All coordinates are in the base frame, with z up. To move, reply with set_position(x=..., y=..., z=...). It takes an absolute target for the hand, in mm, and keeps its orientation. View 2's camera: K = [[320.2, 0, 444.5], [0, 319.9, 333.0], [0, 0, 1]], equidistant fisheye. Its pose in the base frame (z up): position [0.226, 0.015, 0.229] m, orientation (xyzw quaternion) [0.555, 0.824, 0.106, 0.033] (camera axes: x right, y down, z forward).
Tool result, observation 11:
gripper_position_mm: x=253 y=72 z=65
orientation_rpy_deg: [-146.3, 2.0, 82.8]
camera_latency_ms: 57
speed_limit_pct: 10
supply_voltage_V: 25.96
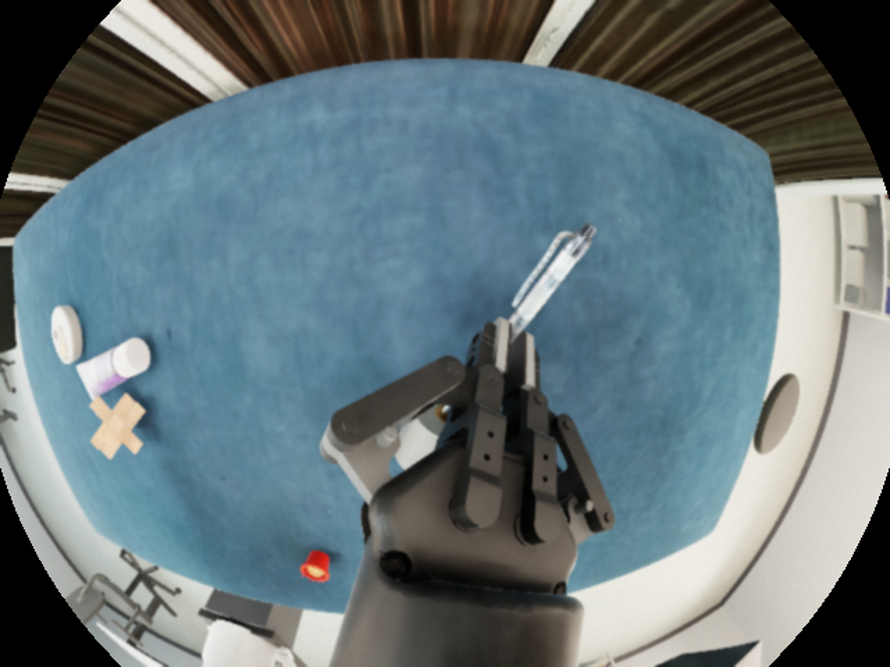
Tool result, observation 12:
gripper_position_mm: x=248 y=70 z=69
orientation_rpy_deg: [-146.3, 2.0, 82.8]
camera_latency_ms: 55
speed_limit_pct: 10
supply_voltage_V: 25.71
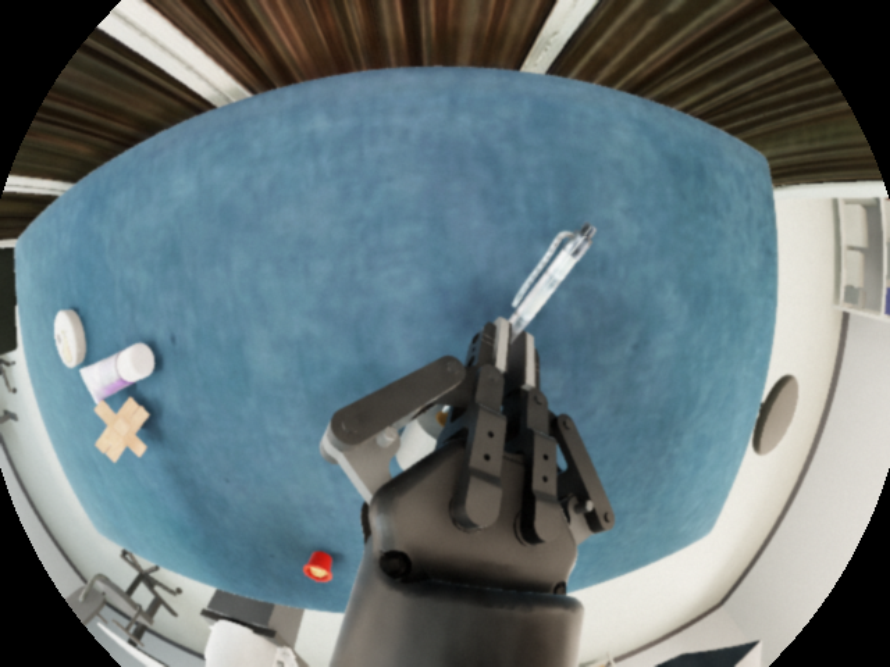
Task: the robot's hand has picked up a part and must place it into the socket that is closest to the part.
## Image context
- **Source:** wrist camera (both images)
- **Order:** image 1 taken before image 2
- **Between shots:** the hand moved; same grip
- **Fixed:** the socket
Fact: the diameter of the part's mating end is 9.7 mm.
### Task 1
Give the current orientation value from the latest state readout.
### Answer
[-146.3, 2.0, 82.8]
